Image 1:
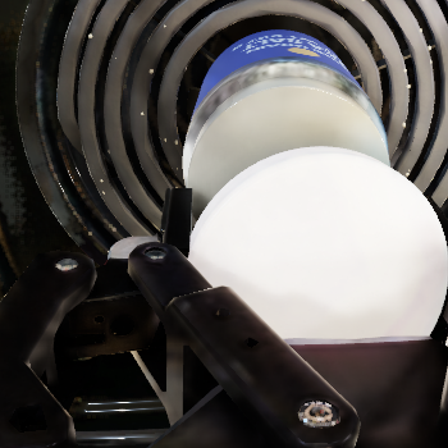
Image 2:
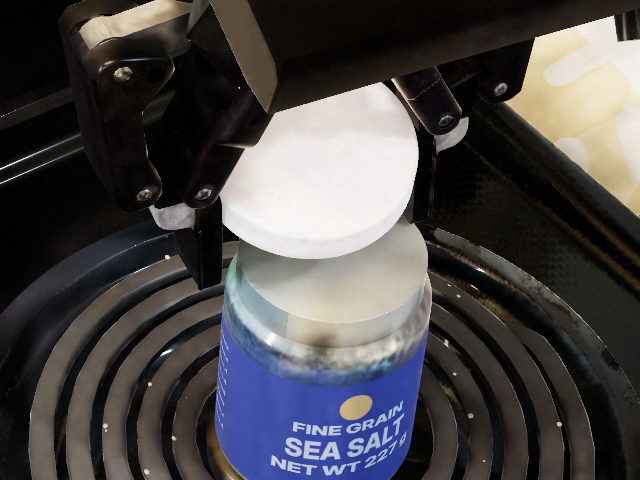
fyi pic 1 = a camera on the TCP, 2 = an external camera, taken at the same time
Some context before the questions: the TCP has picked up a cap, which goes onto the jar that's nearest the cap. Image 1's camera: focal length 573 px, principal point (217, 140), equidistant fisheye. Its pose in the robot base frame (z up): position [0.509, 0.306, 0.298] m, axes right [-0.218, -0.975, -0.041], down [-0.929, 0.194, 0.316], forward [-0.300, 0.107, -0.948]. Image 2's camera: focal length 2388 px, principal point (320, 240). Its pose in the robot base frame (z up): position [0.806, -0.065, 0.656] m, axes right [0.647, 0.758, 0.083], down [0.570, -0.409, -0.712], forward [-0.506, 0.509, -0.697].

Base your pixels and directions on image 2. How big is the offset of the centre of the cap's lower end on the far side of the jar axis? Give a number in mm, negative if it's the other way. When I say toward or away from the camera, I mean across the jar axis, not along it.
8.9
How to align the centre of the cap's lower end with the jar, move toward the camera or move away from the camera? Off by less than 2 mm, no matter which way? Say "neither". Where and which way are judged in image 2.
Toward
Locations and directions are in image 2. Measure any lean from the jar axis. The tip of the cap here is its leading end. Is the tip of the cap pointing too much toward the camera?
No
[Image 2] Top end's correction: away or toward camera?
away
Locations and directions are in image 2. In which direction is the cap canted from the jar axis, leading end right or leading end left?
Left
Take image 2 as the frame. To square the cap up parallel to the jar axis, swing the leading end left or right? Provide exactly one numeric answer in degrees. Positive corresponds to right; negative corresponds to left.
3
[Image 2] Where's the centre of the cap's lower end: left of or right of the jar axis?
Left
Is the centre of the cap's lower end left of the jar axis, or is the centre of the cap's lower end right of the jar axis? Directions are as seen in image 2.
Left
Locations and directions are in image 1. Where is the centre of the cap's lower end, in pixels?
(313, 275)
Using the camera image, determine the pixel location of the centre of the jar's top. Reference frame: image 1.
(290, 186)
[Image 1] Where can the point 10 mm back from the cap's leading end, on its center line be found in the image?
(322, 288)
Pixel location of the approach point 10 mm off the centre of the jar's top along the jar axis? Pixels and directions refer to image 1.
(293, 201)
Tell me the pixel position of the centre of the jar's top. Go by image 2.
(333, 251)
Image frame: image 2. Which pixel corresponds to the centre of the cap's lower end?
(305, 165)
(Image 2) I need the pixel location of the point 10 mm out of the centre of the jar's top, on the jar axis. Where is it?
(336, 228)
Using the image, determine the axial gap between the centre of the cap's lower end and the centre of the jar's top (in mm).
25.8 mm
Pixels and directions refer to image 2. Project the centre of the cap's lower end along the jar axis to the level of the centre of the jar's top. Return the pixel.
(298, 227)
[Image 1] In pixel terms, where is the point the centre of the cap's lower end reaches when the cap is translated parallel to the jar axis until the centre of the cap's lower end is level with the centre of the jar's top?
(304, 229)
